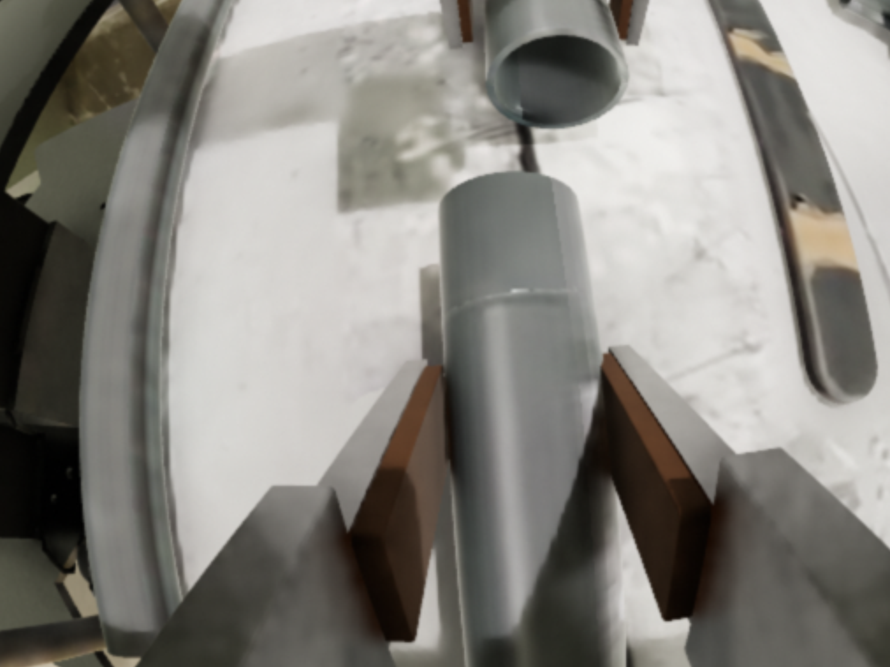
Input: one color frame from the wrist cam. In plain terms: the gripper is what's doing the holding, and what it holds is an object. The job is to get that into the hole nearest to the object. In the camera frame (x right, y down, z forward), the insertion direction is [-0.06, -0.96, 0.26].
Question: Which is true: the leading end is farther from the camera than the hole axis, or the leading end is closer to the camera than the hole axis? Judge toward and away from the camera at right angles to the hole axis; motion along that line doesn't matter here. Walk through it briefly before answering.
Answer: Leading end at (508, 211), hole at (557, 82)
Gap along the axis ≈ 35.3 mm
Pushed straight in, it lands at (502, 83)
Its miss has a component of 3.2 px closer to the camera
Scale that way ≈ 3.03 px/mm
Offset = 3.2 / 3.03 = 1.1 mm
Answer: Closer
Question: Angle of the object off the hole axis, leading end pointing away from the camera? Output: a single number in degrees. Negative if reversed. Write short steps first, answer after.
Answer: If it were straight, the object would be seen about 59° from end-on
It's seen about 59° from end-on
Its tail end leans 59 - 59 = 0°
Answer: 0
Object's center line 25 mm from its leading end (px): (517, 337)
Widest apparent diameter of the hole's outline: 127 px
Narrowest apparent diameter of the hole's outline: 88 px
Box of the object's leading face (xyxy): [438, 170, 578, 243]
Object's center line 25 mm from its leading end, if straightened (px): (515, 336)
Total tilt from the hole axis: 1°
